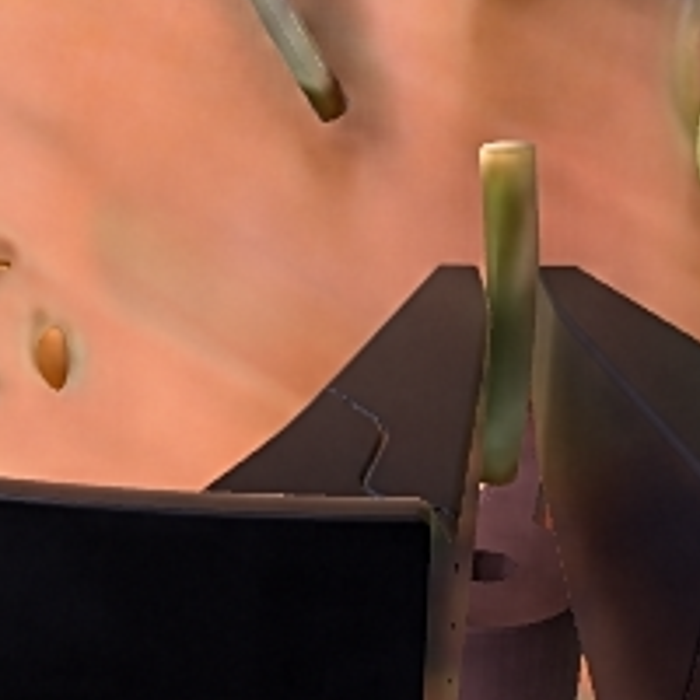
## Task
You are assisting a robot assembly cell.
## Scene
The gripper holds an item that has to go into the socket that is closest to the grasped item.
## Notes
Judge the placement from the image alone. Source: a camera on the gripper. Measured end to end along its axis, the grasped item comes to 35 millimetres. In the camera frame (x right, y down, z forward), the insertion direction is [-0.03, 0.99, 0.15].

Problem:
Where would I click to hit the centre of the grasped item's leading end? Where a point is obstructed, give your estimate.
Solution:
(494, 475)
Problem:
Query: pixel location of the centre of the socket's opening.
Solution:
(483, 566)
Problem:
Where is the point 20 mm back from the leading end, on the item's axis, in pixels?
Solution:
(503, 293)
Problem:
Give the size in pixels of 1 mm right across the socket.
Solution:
9.8
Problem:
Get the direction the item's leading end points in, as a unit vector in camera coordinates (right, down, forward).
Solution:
[-0.02, 0.99, 0.16]
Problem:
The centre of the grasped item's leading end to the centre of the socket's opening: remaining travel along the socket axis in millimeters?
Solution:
8.4 mm
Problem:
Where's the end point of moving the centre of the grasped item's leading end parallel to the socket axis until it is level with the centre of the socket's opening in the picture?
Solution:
(489, 543)
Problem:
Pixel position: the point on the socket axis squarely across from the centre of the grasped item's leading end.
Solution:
(489, 496)
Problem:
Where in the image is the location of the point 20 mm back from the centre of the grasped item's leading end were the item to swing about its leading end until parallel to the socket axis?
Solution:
(505, 292)
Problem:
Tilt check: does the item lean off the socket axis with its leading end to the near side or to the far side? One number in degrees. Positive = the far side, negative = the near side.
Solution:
0.7
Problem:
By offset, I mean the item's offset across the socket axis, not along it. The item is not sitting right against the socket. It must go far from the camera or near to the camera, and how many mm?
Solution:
Near to the camera, by 4.5 mm.
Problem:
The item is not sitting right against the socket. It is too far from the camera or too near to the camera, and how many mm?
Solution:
Too far from the camera, by 4.5 mm.
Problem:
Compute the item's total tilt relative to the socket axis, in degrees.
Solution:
0.9
